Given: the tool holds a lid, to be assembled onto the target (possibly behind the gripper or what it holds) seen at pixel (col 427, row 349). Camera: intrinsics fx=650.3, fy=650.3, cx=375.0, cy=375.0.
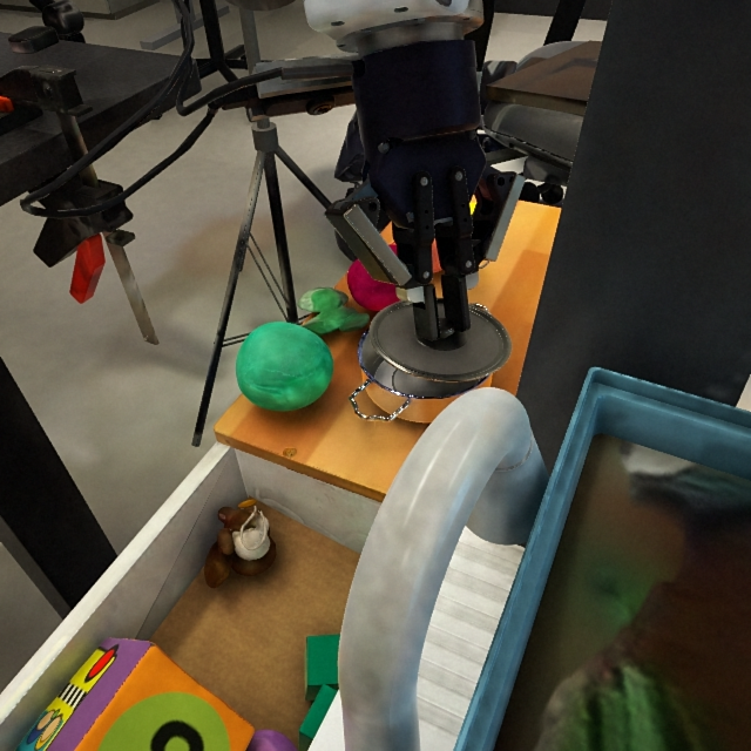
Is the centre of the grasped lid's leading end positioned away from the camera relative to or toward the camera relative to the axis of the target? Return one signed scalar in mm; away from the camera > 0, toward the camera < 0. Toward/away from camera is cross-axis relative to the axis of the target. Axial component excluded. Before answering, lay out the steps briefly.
Lower end at [439, 338], target at [427, 349]
Gap along the axis ≈ 11.5 mm
Pushed straight on, it lands at [439, 350]
Its miss has a component of 1.3 px toward the camera
Scale that way ≈ 0.93 px/mm
Offset = 1.3 / 0.93 = 1.4 mm
So: -1.4
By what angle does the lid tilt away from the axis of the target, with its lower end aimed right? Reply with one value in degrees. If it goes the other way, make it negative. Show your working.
Lower end at [439, 338]
10 mm back along its center line: [441, 326]
If it were straight, that would be at [440, 327]
The difference has a component of 1.3 px right
At about 1.47 px/mm, that's 1.3 / 1.47 = 0.9 mm
Its top leans asin(0.9 / 10) = 5° that way, so its lower end points left
So: -5
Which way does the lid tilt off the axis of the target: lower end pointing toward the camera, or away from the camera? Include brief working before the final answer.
If it were straight, the lid would be seen about 50° from end-on
It's seen about 55° from end-on
Its top leans 55 - 50 = 5° away from the camera, so its lower end points toward the camera
So: Toward
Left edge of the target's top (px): [357, 346]
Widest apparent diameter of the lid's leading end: 143 px
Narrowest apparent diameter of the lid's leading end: 82 px
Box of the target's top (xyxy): [357, 306, 497, 398]
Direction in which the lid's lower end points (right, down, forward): [-0.06, 0.78, 0.63]
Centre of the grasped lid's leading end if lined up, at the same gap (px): [427, 336]
